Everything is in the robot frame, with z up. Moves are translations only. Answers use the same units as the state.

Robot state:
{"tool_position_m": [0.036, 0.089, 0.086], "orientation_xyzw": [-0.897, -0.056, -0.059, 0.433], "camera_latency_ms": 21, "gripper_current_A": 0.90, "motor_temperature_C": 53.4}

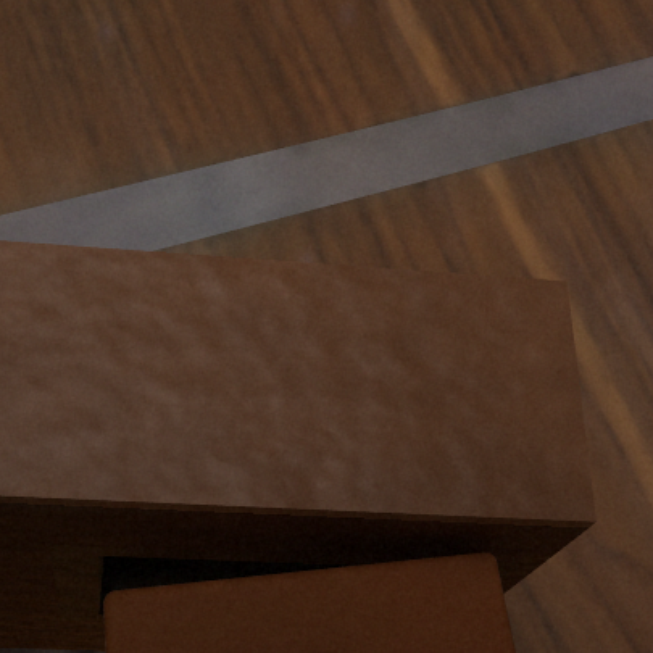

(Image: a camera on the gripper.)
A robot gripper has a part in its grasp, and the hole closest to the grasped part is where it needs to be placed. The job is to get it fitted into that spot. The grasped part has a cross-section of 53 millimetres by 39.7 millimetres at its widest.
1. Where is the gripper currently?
[0.036, 0.089, 0.086]
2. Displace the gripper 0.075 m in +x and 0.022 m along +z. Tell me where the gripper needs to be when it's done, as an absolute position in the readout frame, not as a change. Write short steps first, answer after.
Now at [0.036, 0.089, 0.086]
Move by [0.075, 0.000, 0.022]
x: 0.036 + 0.075 = 0.111
y: 0.089 + 0.000 = 0.089
z: 0.086 + 0.022 = 0.108
=> [0.111, 0.089, 0.108]
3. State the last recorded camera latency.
21 ms
